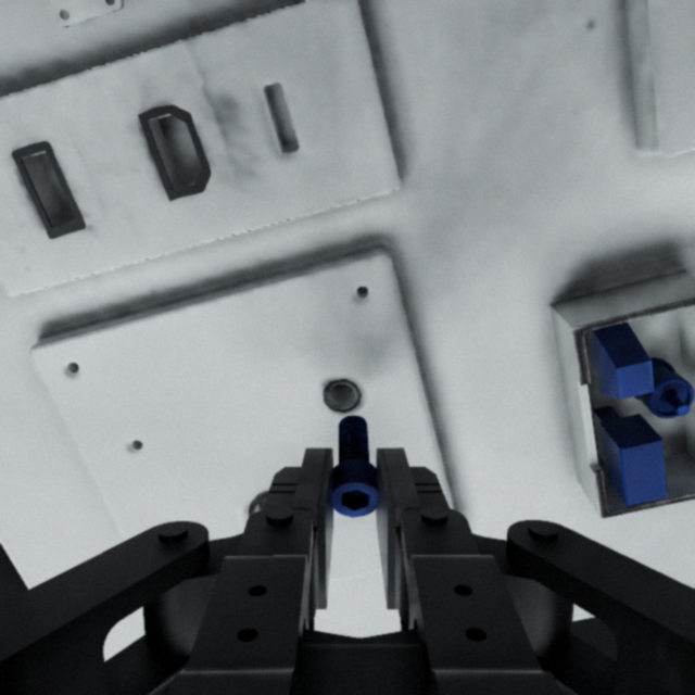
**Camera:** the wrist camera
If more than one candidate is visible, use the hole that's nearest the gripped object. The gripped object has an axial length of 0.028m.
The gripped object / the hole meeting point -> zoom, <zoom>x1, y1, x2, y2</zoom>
<zoom>260, 350, 440, 530</zoom>
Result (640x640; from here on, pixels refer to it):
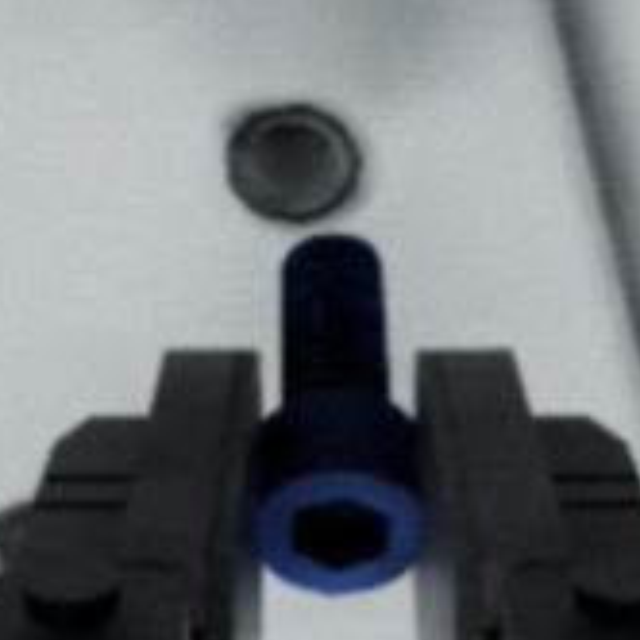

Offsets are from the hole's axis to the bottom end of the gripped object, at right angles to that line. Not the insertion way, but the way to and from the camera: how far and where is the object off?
1.6 mm too far from the camera

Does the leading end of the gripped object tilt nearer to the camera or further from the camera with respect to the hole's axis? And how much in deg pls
Nearer, 12 degrees

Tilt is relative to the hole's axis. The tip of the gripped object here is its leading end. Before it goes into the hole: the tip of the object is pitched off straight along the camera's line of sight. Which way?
Toward the lens

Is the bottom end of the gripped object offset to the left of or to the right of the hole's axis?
Right

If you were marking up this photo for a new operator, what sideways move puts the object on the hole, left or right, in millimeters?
Left, 3.3 mm
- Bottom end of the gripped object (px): (331,267)
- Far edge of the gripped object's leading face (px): (330,305)
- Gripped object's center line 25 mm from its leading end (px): (339,502)
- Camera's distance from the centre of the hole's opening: 18.6 cm
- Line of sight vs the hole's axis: 27 degrees
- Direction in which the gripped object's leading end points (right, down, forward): [-0.02, -0.56, 0.83]
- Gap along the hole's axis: 14.9 mm
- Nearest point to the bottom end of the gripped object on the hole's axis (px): (290,249)
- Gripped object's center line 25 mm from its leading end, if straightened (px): (332,445)
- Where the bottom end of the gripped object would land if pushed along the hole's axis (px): (330,181)
